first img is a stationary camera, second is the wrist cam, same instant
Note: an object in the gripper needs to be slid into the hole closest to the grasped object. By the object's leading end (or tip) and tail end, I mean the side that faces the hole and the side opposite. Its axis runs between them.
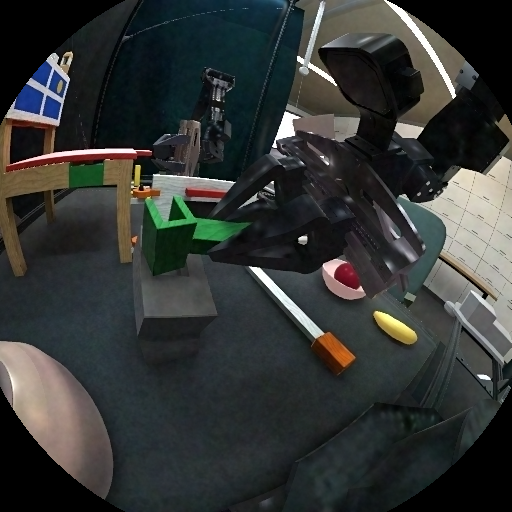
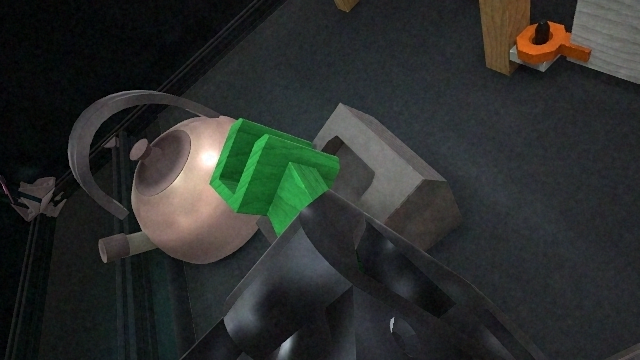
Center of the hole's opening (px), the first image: (168, 255)
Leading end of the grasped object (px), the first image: (161, 256)
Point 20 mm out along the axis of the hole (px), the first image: (177, 236)
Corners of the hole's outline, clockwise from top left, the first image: (148, 236), (182, 241), (189, 276), (150, 273)
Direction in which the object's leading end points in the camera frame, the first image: [-0.42, 0.64, 0.64]
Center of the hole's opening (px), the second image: (332, 183)
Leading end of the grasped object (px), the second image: (313, 180)
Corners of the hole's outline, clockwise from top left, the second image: (334, 132), (378, 175), (330, 233), (293, 189)
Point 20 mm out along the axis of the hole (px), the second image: (304, 182)
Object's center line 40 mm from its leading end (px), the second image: (235, 162)
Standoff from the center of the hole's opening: 3.9 mm
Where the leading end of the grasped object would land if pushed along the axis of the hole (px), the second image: (318, 180)
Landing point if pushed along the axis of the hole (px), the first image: (160, 259)
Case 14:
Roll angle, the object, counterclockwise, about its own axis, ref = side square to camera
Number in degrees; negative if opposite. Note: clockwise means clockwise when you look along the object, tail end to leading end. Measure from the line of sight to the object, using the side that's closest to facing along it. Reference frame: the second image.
-16
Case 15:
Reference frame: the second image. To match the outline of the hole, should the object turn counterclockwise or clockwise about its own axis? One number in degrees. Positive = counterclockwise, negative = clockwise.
-16
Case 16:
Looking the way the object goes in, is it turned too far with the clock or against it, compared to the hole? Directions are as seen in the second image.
Against it
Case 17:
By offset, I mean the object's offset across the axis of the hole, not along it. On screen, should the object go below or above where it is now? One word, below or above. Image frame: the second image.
below
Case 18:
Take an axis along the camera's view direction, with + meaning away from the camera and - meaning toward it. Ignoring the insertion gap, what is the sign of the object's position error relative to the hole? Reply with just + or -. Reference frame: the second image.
+
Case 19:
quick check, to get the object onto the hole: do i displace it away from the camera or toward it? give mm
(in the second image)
toward the camera, 7.7 mm
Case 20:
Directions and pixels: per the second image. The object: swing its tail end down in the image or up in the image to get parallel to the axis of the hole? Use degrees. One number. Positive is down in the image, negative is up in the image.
7
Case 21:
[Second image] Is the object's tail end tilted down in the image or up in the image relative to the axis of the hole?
Up
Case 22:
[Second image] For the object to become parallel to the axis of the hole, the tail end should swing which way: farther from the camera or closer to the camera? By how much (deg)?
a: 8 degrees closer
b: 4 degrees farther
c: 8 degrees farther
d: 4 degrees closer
a
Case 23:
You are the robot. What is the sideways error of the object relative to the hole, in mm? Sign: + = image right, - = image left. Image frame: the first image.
-4.3 mm
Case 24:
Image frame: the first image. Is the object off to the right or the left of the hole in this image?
The left
